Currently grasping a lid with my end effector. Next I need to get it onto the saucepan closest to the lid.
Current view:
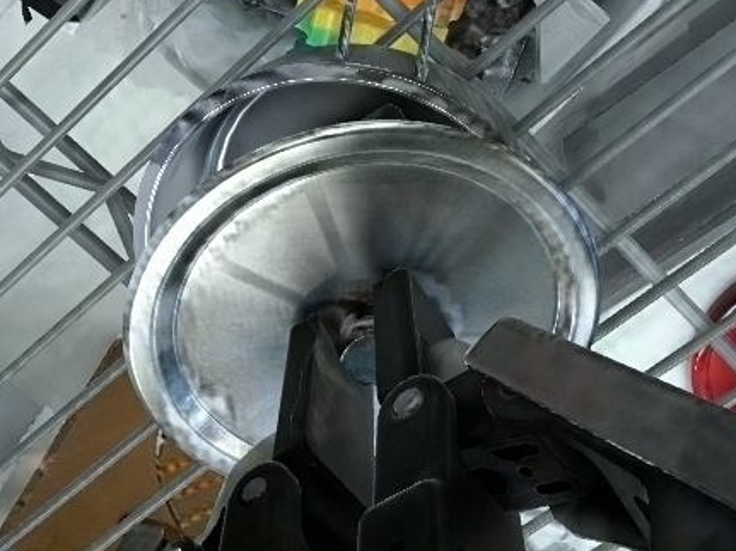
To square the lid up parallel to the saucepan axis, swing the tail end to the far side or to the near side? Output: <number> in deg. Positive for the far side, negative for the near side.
-1

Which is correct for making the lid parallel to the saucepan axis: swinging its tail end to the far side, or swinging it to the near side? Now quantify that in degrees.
near side, 1 degree

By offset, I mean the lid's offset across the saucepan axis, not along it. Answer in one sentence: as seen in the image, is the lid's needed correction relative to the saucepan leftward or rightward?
Its needed correction is leftward.

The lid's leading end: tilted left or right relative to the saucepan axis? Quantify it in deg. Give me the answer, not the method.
left, 15 degrees

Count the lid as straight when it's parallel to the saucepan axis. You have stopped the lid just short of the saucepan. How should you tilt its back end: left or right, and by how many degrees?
Left, 15°
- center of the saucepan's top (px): (340, 263)
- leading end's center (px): (372, 322)
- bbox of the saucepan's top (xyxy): [131, 65, 555, 435]
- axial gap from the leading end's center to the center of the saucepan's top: 19 mm
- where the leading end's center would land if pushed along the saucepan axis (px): (386, 269)
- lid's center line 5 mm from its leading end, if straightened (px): (368, 337)
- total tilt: 15 degrees
